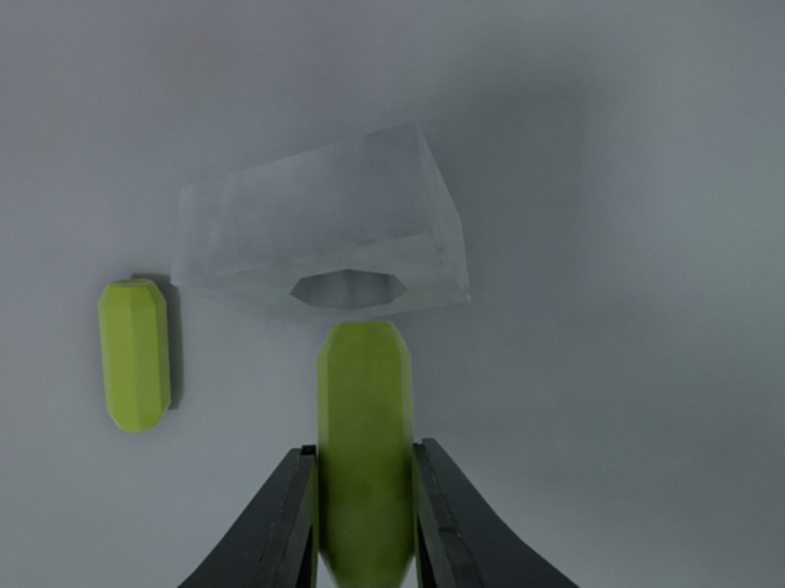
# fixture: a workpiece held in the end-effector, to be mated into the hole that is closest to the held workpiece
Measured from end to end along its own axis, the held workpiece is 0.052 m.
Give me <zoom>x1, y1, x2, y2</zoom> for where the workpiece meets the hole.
<zoom>190, 128, 650, 588</zoom>
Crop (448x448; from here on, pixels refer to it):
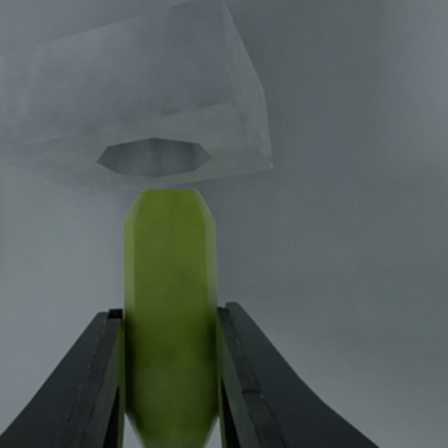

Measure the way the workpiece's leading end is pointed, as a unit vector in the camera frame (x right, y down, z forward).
[-0.03, -0.99, 0.14]

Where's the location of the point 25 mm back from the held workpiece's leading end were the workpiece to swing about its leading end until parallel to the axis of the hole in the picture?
[173, 309]

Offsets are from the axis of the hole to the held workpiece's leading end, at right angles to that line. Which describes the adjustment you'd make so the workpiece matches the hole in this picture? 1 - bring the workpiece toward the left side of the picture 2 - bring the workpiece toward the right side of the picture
1

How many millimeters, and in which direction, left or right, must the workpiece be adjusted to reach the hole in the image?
2.7 mm, left

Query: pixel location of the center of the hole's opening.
[155, 160]

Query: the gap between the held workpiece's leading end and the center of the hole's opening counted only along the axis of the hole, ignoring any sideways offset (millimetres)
5.7 mm

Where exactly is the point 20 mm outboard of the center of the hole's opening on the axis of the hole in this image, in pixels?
[157, 253]

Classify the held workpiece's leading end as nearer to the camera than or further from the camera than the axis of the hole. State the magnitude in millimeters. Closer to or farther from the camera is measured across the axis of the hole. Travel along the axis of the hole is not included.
Further, 4.5 mm

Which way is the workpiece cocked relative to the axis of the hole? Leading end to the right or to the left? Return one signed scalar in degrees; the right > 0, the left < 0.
0.6

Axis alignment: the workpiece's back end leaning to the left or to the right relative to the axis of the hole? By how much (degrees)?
Left, 0.6°

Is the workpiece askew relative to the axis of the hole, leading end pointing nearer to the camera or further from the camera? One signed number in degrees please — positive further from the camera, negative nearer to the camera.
-11.1

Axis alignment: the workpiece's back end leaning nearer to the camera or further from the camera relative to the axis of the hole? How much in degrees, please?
Further, 11.1°

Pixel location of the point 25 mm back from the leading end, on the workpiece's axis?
[171, 307]

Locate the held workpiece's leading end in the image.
[168, 190]

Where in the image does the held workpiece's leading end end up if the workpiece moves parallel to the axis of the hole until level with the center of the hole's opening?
[167, 166]
